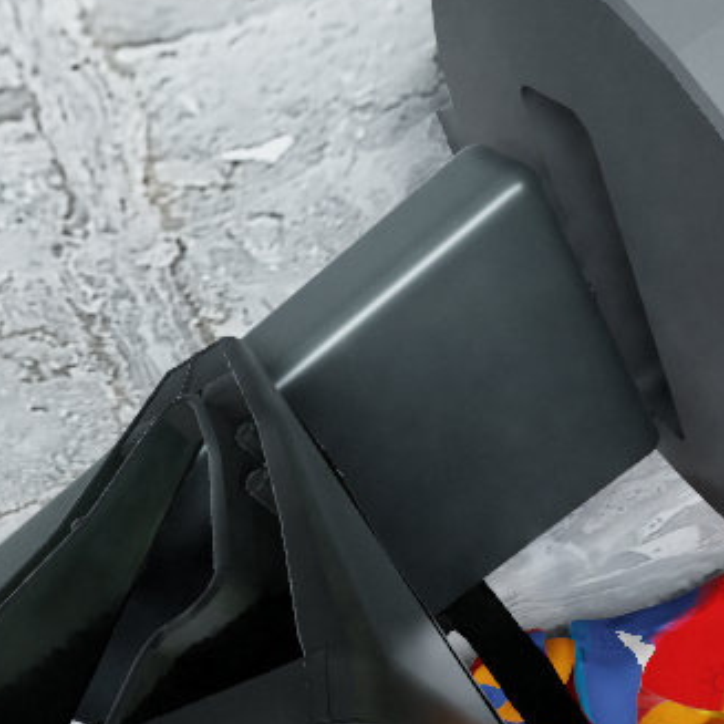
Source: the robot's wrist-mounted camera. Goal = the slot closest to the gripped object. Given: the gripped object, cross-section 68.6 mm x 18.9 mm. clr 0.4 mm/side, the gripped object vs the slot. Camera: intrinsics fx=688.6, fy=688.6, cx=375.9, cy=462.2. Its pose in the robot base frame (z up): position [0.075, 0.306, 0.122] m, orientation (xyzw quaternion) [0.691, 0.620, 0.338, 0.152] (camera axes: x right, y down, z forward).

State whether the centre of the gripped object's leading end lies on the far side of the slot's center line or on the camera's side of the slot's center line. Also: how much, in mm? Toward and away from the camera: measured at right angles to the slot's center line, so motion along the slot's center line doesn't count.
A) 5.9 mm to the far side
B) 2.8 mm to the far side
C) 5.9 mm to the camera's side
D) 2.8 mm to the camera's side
A

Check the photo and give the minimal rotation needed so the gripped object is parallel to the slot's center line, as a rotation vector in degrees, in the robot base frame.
[4, 2, -3]

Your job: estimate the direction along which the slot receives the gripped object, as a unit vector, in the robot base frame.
[-0.50, 0.86, 0.00]

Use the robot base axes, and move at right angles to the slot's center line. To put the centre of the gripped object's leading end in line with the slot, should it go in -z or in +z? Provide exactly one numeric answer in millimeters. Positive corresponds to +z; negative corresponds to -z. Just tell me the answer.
4.4

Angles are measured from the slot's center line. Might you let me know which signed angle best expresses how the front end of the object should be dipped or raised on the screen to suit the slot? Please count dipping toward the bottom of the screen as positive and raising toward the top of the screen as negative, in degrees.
+5°

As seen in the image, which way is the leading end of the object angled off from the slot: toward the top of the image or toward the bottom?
top

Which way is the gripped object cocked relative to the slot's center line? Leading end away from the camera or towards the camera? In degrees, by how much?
Away, 1°

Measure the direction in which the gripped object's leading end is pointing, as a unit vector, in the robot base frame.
[-0.55, 0.83, -0.08]

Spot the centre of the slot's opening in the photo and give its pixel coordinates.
(613, 289)

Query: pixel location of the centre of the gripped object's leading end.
(586, 307)

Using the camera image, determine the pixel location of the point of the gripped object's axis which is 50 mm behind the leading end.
(363, 484)

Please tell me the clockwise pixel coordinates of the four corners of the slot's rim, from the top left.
(514, 79), (584, 116), (688, 448), (630, 389)

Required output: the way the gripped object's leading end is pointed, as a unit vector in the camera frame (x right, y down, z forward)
[0.78, -0.62, -0.12]

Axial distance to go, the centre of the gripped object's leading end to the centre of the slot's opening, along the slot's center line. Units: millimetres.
3.8 mm

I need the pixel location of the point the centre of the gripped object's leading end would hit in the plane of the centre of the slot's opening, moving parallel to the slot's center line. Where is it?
(605, 294)

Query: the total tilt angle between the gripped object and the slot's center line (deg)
6°
